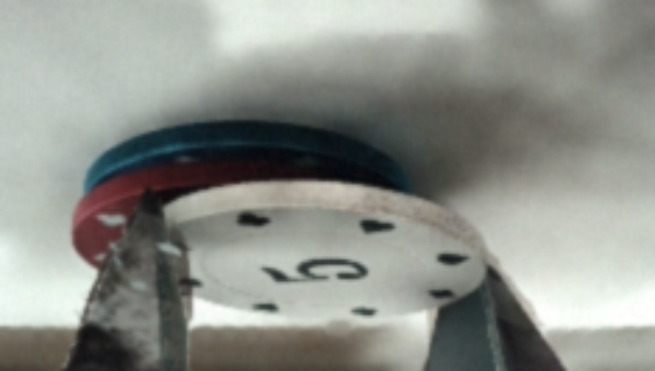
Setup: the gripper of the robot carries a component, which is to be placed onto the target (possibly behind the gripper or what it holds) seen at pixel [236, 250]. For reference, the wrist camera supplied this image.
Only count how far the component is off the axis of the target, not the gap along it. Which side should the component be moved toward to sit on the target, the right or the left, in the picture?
left
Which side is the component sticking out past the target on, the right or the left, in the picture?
right
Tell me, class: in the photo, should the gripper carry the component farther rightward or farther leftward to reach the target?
It should carry it farther leftward.
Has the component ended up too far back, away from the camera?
No
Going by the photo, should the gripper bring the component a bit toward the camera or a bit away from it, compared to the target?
A bit away from the camera, 6.7 mm.
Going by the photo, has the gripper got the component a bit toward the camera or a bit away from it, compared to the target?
A bit toward the camera, 6.7 mm.
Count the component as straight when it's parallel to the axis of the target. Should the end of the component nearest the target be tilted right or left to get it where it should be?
left
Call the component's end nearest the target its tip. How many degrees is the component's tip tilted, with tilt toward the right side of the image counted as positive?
3°
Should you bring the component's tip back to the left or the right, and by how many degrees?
The left, 3°
